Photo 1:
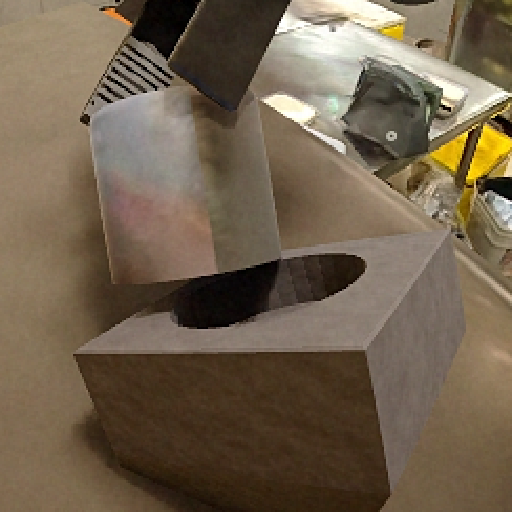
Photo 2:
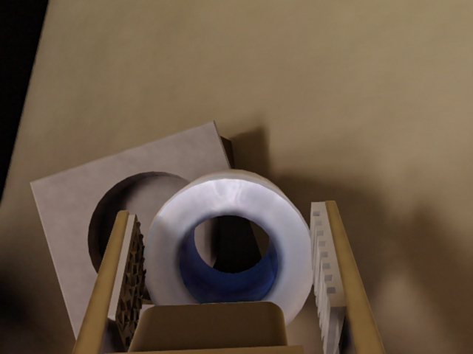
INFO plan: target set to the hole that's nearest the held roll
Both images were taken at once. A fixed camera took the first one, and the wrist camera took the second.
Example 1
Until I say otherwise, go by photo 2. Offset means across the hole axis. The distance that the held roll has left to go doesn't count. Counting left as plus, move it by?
33.5 mm

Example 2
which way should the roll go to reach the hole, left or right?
left

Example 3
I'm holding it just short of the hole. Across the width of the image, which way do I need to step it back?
To the left.

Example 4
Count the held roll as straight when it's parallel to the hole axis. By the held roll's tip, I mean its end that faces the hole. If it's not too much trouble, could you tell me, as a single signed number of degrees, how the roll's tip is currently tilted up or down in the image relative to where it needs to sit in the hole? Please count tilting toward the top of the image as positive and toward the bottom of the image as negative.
+10.1°
